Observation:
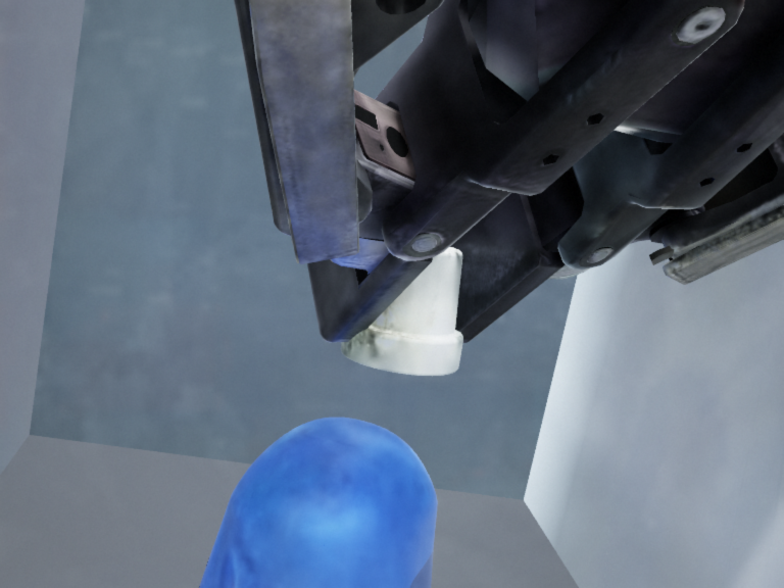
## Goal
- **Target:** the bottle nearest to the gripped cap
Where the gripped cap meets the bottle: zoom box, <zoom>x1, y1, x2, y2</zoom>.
<zoom>280, 250, 520, 490</zoom>
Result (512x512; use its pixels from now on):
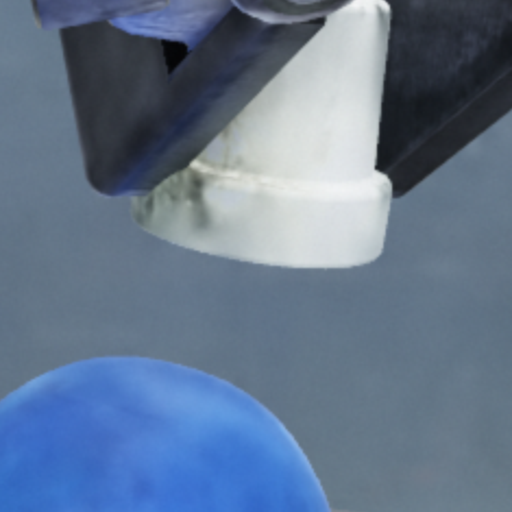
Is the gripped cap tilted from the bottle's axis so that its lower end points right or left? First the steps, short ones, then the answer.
Lower end at (255, 233)
10 mm back along its center line: (270, 135)
If it were straight, that would be at (274, 136)
The difference has a component of 3.8 px left
At about 10.11 px/mm, that's 3.8 / 10.11 = 0.4 mm
Its top leans asin(0.4 / 10) = 2° that way, so its lower end points right
So: right
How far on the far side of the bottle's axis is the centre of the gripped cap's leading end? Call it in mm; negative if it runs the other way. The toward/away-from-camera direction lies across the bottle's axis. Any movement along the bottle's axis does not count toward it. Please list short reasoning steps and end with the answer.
Lower end at (255, 233), bottle at (149, 376)
Gap along the axis ≈ 13.7 mm
Pushed straight on, it lands at (229, 361)
Its miss has a component of 30.1 px farther from the camera
Scale that way ≈ 3.33 px/mm
Offset = 30.1 / 3.33 = 9.0 mm
So: +9.0
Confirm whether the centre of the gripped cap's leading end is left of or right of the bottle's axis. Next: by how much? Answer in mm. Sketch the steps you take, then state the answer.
Lower end at (255, 233), bottle at (149, 376)
Gap along the axis ≈ 13.7 mm
Pushed straight on, it lands at (229, 361)
Its miss has a component of 76.3 px right
Scale that way ≈ 10.12 px/mm
Offset = 76.3 / 10.12 = 7.5 mm
So: 7.5 mm right
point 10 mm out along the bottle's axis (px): (167, 278)
